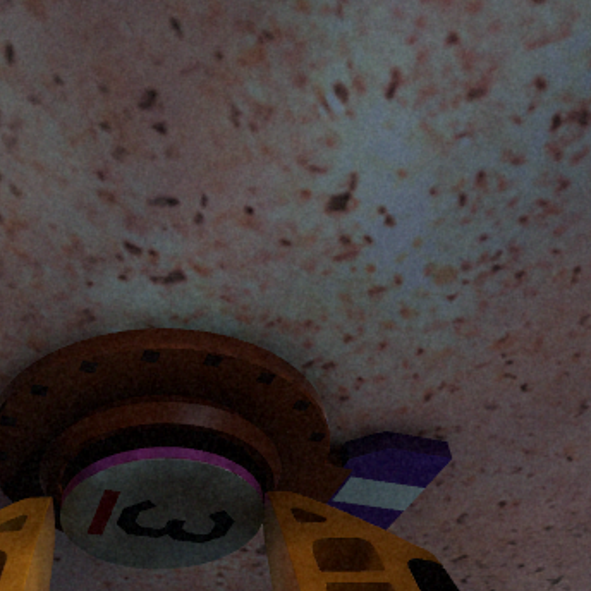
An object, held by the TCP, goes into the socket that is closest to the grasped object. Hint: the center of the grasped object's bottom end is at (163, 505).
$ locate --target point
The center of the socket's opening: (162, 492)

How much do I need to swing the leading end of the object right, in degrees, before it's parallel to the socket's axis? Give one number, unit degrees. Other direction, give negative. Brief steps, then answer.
Leading end at (163, 505)
10 mm back along its center line: (163, 549)
If it were straight, that would be at (164, 549)
The difference has a component of 0.6 px left
At about 5.23 px/mm, that's 0.6 / 5.23 = 0.1 mm
Its back end leans asin(0.1 / 10) = 1° that way, so its leading end points right
Answer: -1
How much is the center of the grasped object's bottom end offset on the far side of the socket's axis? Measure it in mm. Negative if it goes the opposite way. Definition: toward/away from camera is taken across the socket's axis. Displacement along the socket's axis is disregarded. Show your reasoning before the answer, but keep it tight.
Leading end at (163, 505), socket at (162, 492)
Gap along the axis ≈ 4.9 mm
Pushed straight in, it lands at (162, 484)
Its miss has a component of 7.6 px toward the camera
Scale that way ≈ 2.72 px/mm
Offset = 7.6 / 2.72 = 2.8 mm
Answer: -2.8
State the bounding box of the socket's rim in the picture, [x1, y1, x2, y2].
[56, 429, 263, 544]
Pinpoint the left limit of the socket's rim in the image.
(56, 496)
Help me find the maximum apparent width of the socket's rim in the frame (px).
207 px
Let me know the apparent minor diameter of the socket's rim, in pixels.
114 px
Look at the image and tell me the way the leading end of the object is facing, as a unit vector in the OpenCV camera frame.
[-0.07, -0.76, 0.65]
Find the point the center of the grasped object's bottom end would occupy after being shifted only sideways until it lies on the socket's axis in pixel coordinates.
(162, 513)
